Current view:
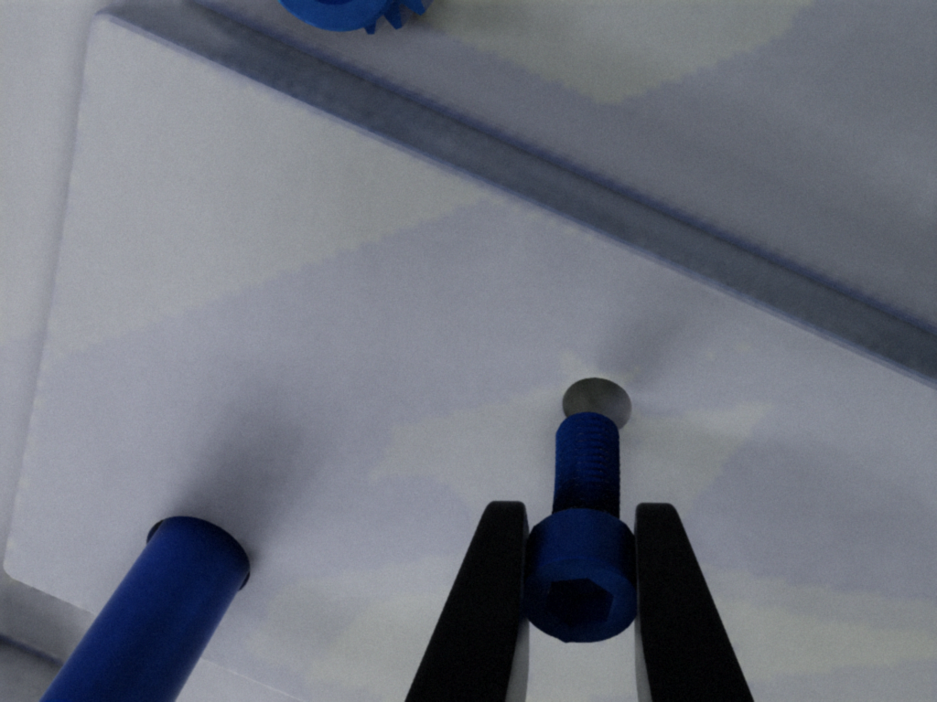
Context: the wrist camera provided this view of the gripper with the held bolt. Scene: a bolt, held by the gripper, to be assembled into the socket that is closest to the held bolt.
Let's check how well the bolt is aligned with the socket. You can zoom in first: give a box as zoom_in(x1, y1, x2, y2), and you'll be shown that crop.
zoom_in(420, 290, 770, 640)
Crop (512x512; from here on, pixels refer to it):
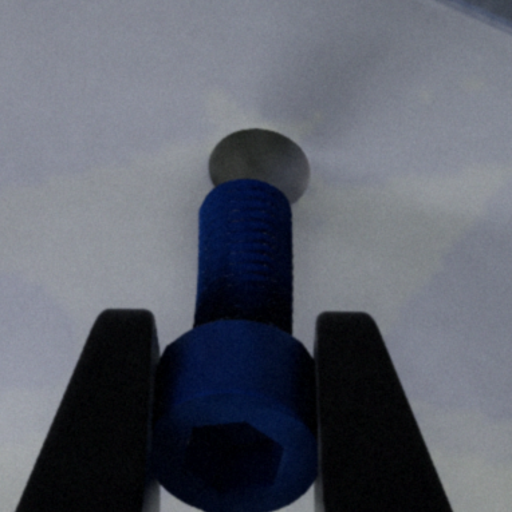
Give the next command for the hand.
Swing the bolt's tail end 6 degrees left, pivoting on its leading end. Move the bolt 0.1 cm away from the camera. Then push it straight in.
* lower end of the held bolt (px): (245, 210)
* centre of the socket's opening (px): (259, 171)
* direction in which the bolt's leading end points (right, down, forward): [0.12, -0.56, 0.82]
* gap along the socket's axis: 0.7 cm
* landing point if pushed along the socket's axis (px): (255, 165)
